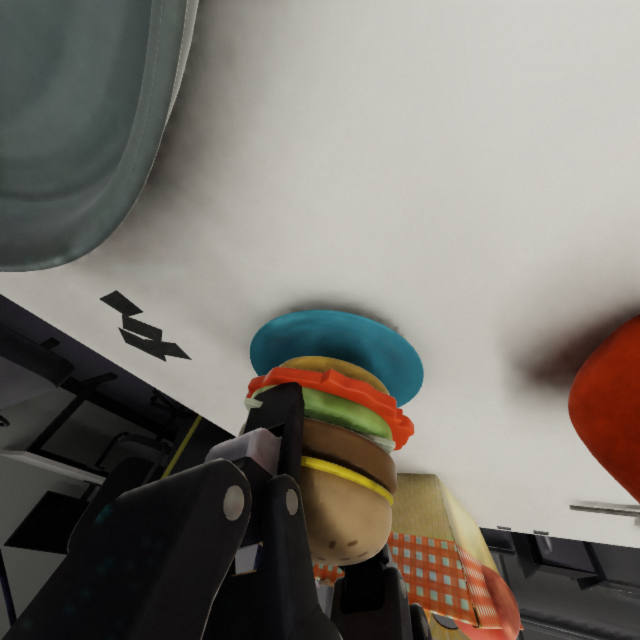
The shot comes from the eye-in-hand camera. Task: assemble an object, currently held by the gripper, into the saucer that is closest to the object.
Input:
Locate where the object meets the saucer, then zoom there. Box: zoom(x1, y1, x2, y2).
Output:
zoom(170, 240, 560, 630)
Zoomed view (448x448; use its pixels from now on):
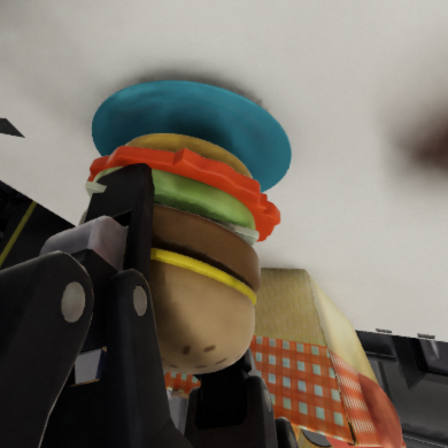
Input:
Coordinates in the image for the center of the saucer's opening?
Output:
[187, 156]
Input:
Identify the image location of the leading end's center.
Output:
[184, 170]
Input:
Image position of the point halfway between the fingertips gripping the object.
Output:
[172, 212]
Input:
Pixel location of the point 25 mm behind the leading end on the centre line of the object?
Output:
[172, 226]
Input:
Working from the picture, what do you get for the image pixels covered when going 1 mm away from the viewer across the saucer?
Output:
1.1
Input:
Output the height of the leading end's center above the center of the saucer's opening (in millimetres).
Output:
10.9
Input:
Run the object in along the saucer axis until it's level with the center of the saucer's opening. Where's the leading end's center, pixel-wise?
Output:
[187, 150]
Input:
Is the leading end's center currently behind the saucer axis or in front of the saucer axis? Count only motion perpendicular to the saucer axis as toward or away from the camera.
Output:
in front
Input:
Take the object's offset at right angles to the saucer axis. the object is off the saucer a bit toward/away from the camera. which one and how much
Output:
toward, 5.2 mm
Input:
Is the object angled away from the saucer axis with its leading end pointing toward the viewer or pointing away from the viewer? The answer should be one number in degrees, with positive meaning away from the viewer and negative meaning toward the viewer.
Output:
-0.7
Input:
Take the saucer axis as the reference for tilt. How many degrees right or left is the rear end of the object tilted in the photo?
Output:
1.6° left.
